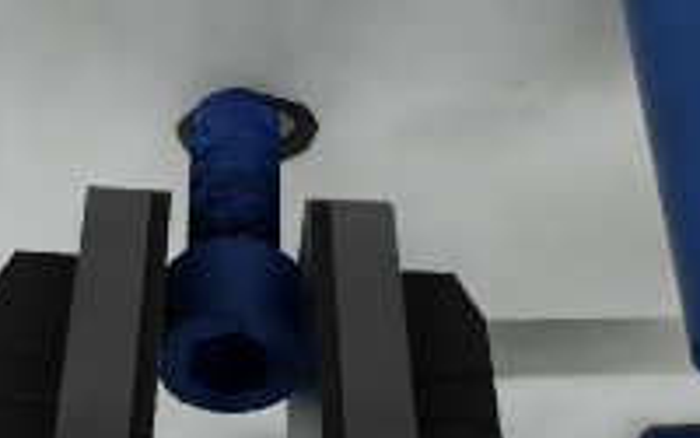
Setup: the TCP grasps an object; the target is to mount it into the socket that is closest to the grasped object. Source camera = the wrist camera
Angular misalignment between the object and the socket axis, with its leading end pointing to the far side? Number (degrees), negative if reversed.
15
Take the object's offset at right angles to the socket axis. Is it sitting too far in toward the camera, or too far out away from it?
Too far in toward the camera
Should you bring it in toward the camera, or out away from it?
Out away from it
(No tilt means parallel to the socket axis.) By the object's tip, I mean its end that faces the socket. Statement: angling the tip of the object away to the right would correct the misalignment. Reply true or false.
false
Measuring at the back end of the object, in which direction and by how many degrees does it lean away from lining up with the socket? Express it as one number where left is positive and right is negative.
+3°
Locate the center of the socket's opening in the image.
(248, 132)
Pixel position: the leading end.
(235, 120)
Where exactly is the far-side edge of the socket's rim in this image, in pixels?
(249, 157)
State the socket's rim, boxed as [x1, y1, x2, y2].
[200, 106, 295, 156]
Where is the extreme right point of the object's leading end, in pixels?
(280, 119)
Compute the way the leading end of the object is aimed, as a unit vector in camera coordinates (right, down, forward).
[-0.02, -0.59, 0.80]
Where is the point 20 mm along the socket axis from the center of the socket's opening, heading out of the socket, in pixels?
(260, 333)
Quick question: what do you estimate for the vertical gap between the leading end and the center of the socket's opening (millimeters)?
1.5
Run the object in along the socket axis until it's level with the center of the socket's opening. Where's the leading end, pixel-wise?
(235, 106)
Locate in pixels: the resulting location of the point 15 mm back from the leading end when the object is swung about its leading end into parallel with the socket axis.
(244, 272)
